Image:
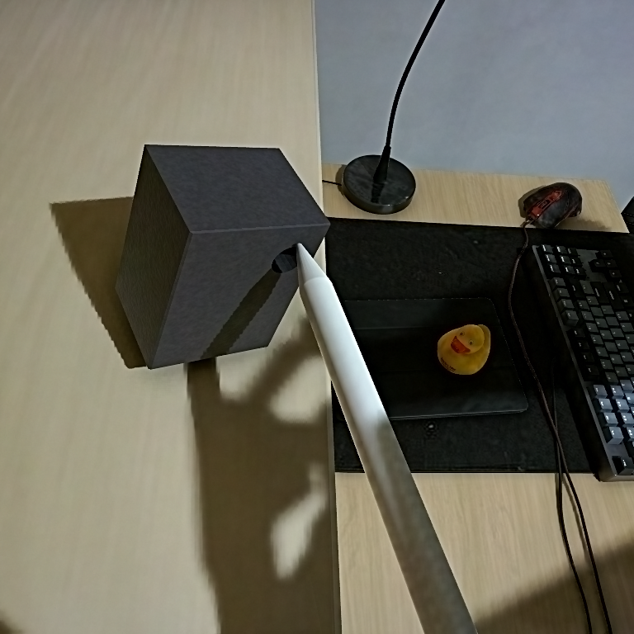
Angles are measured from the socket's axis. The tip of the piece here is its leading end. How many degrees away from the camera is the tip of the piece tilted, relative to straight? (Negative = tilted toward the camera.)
9°
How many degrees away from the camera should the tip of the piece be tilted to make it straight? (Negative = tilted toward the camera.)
-9°
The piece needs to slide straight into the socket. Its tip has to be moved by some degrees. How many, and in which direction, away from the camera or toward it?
9 degrees, toward the camera.
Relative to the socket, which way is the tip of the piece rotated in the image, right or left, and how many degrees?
Right, 8 degrees
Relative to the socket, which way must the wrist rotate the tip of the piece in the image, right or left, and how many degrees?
Left, 8 degrees
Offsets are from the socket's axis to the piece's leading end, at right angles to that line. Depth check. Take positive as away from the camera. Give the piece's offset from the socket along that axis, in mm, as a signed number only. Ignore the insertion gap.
-5.5
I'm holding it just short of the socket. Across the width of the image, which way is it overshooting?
To the right.
